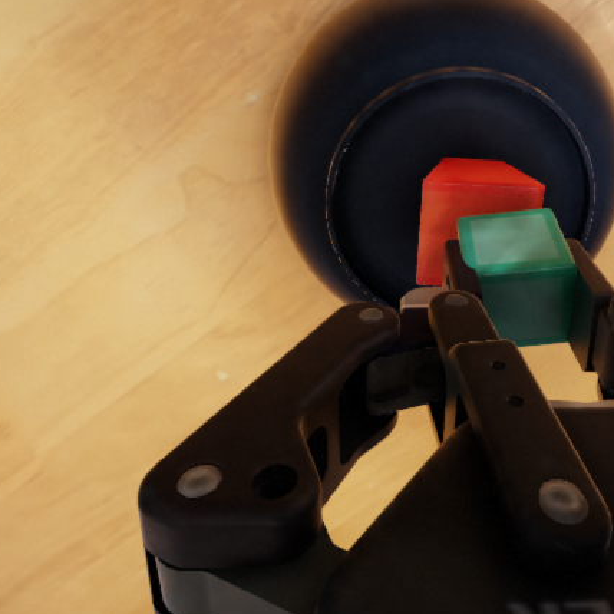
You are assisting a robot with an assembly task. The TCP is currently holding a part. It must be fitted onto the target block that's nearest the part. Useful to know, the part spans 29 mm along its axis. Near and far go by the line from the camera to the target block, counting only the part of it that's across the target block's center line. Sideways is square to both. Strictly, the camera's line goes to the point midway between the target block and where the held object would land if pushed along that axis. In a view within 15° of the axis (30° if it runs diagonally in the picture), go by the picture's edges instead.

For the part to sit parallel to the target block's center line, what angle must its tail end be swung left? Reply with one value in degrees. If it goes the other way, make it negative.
-5
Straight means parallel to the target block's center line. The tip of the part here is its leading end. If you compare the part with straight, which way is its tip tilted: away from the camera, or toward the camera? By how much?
Toward the camera, 9 degrees
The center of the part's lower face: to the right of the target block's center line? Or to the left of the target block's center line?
right
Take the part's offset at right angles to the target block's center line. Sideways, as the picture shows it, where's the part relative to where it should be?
Too far right
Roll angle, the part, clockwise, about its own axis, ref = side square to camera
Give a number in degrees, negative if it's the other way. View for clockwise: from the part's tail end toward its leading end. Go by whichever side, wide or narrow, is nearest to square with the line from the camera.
+11
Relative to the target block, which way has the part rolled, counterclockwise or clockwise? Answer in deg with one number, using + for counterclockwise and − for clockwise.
+10
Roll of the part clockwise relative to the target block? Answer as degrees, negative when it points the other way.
-10
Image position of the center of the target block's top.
x=479, y=237
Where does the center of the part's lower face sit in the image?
x=505, y=249
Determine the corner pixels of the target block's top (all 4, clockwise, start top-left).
x=423, y=179, x=546, y=185, x=530, y=290, x=416, y=286
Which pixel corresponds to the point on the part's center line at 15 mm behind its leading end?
x=513, y=278
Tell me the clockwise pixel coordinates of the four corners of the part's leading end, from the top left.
x=456, y=215, x=551, y=206, x=550, y=279, x=462, y=288
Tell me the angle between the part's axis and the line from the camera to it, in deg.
35°
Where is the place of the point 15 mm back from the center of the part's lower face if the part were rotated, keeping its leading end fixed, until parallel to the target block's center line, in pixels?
x=514, y=270
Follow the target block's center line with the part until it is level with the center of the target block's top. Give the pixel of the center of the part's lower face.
x=497, y=231
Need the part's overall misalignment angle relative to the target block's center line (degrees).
10°
